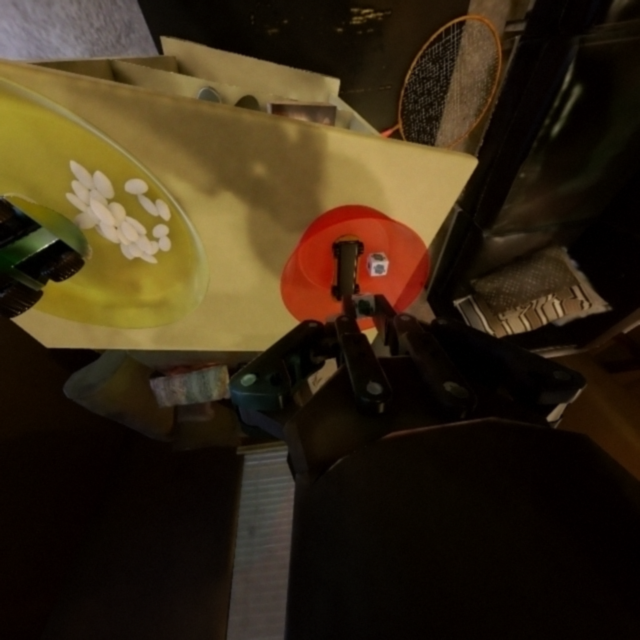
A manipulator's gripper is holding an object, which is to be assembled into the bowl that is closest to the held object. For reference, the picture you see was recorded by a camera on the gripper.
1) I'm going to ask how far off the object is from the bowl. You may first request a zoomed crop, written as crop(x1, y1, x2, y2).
crop(270, 120, 530, 380)
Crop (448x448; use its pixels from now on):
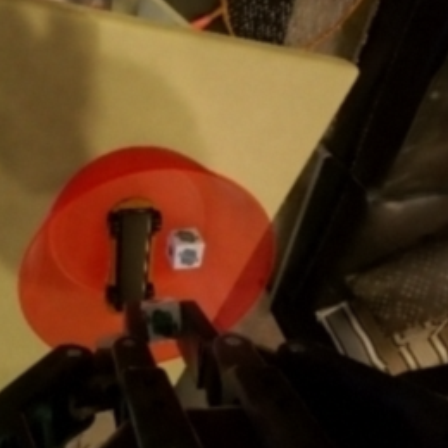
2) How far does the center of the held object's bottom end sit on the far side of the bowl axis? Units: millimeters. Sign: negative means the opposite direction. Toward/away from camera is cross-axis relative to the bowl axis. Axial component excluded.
+0.3
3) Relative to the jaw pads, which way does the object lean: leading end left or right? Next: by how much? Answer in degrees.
left, 1°
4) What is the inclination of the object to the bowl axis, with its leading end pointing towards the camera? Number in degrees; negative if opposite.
-36
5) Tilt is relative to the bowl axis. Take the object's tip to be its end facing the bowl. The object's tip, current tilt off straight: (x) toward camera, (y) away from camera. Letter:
y
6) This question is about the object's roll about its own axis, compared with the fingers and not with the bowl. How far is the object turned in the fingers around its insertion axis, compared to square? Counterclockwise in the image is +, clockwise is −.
9°
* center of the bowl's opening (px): [145, 290]
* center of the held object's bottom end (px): [154, 316]
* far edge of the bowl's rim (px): [166, 359]
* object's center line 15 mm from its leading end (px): [161, 322]
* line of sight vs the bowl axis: 44°
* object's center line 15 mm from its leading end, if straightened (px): [162, 342]
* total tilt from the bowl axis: 37°
